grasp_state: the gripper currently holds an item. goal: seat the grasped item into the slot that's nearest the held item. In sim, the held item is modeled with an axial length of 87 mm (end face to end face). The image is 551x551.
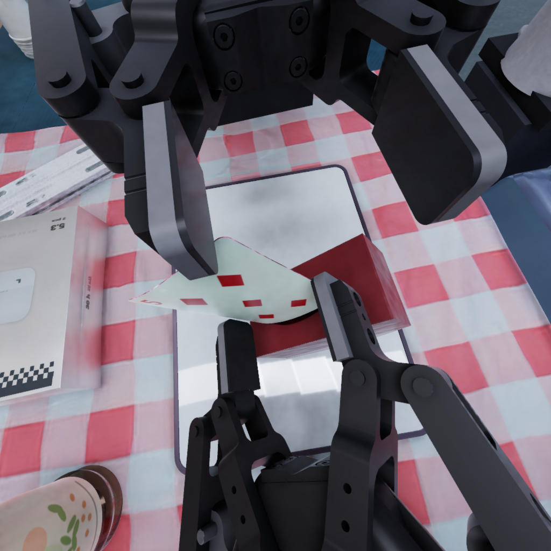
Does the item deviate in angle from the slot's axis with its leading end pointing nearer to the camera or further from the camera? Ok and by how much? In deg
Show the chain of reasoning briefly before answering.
Leading end at (299, 313)
50 mm back along its center line: (242, 297)
If it were straight, that would be at (238, 298)
The difference has a component of 3.8 px nearer to the camera
At about 1.45 px/mm, that's 3.8 / 1.45 = 2.6 mm
Its rear end leans asin(2.6 / 50) = 3° that way, so its leading end points further from the camera
So: 3° further

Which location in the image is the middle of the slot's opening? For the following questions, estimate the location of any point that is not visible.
(302, 313)

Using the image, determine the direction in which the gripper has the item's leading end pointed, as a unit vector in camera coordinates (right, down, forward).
[0.59, 0.26, 0.76]

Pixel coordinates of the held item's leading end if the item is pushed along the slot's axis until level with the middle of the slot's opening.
(306, 314)
